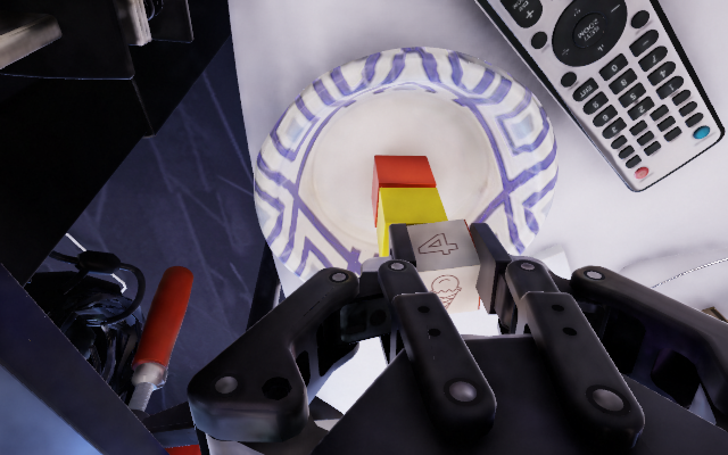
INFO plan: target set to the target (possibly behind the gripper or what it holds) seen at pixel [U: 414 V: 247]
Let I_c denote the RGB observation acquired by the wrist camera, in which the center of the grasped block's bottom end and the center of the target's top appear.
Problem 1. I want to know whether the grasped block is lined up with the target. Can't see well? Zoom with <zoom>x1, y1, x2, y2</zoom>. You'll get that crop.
<zoom>360, 140, 520, 300</zoom>
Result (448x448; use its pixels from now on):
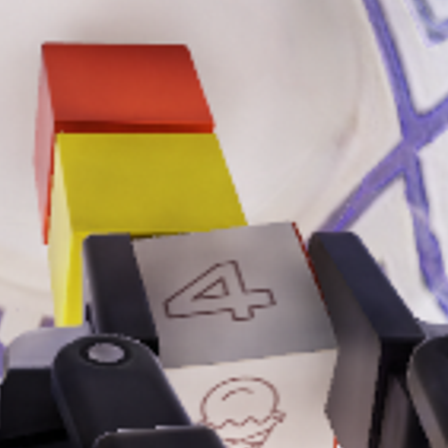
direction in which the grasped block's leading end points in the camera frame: [-0.04, -0.63, 0.78]
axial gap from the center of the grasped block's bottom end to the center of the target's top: 1.9 mm
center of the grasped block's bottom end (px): (202, 296)
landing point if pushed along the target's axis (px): (200, 288)
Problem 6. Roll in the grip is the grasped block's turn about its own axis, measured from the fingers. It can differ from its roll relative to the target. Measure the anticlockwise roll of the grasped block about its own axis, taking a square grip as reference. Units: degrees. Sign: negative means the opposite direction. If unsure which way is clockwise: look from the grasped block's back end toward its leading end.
7
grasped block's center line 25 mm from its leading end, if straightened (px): (233, 409)
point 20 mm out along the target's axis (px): (172, 389)
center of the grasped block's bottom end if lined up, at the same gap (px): (154, 309)
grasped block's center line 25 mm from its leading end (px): (232, 408)
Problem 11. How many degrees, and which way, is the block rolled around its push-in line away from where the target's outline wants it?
9° counterclockwise.
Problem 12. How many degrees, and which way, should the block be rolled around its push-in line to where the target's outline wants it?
9° clockwise.
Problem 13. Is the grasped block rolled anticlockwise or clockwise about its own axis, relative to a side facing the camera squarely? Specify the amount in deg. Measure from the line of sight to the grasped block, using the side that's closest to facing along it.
clockwise, 10 deg
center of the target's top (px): (152, 301)
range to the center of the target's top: 19.1 cm
